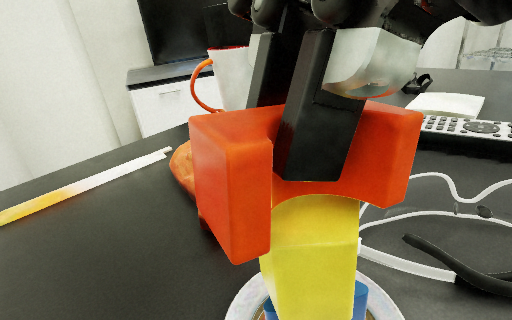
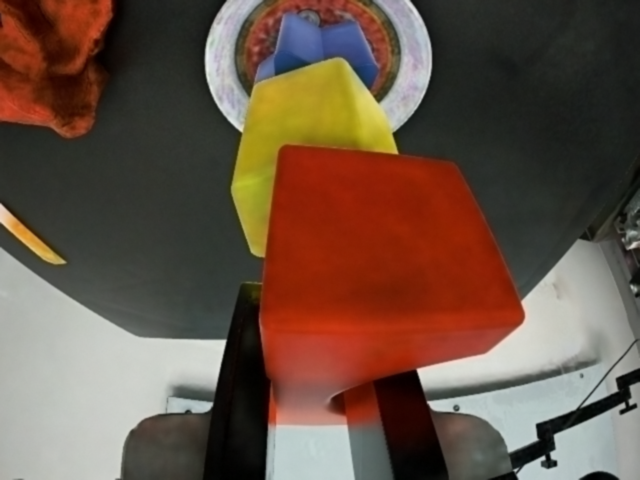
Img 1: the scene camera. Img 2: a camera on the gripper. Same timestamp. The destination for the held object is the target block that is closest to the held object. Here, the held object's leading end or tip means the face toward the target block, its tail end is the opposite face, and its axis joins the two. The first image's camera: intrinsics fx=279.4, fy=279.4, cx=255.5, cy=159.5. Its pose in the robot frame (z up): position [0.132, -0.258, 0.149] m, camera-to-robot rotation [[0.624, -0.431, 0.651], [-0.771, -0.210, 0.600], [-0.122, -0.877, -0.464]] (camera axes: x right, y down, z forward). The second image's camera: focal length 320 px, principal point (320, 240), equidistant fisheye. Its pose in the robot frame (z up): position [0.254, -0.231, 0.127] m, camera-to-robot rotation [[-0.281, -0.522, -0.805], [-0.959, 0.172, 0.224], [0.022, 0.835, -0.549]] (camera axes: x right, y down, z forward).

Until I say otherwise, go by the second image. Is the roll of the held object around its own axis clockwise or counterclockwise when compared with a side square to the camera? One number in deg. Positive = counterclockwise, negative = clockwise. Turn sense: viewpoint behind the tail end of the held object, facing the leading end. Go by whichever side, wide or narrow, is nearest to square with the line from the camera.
-13
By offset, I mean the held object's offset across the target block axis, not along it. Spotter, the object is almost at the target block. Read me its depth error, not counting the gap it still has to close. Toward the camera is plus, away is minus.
-6.1 mm
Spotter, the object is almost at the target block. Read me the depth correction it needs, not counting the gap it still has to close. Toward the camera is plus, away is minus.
+6.1 mm
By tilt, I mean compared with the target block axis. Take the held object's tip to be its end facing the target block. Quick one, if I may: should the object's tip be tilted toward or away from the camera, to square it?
Toward
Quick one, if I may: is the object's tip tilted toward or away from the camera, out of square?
Away
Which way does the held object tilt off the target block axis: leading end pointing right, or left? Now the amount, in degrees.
left, 1°
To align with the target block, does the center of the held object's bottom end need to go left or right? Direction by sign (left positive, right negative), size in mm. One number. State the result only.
3.9
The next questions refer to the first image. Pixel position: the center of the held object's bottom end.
(301, 204)
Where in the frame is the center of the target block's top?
(306, 208)
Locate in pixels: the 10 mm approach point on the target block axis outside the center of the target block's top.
(305, 184)
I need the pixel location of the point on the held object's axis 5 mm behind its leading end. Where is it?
(302, 191)
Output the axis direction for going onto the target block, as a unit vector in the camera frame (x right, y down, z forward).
[0.12, 0.88, 0.46]
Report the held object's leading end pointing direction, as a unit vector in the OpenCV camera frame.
[0.00, 0.92, 0.40]
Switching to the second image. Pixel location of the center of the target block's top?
(323, 225)
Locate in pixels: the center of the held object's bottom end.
(343, 266)
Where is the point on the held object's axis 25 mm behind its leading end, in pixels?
(352, 377)
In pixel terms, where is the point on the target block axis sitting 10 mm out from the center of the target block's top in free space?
(324, 266)
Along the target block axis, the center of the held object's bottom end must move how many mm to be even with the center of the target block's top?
7.0 mm
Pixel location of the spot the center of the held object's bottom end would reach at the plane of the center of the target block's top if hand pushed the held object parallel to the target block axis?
(341, 239)
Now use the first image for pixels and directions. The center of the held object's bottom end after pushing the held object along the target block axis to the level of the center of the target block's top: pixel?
(302, 221)
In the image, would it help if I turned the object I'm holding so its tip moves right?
Yes
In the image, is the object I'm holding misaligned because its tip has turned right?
No
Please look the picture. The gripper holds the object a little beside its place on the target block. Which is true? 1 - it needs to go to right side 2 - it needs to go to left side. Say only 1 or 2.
1
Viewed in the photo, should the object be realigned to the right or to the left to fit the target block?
Right
